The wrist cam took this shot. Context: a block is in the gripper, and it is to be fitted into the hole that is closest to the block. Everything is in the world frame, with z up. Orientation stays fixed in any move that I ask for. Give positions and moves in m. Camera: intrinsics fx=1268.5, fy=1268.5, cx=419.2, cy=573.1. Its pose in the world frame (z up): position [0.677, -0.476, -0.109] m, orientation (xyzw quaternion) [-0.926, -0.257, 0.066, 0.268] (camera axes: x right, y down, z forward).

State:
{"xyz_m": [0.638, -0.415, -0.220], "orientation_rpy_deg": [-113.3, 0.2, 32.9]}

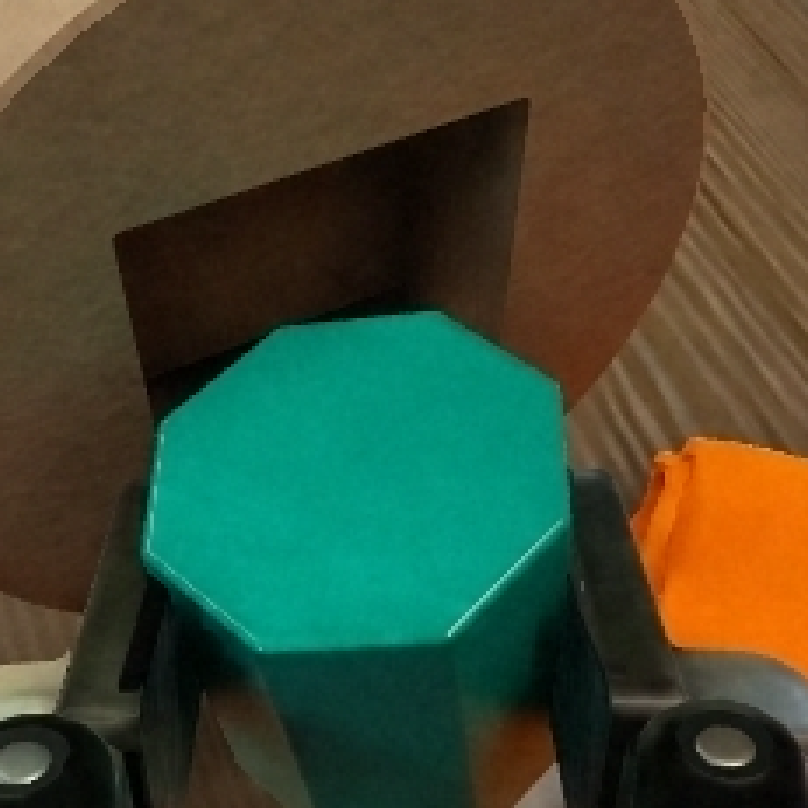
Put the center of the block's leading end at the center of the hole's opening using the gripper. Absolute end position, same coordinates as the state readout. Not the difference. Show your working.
Now at [0.638, -0.415, -0.220]
Move by [-0.007, 0.003, 0.011]
x: 0.638 - 0.007 = 0.631
y: -0.415 + 0.003 = -0.412
z: -0.220 + 0.011 = -0.209
Final answer: [0.631, -0.412, -0.209]
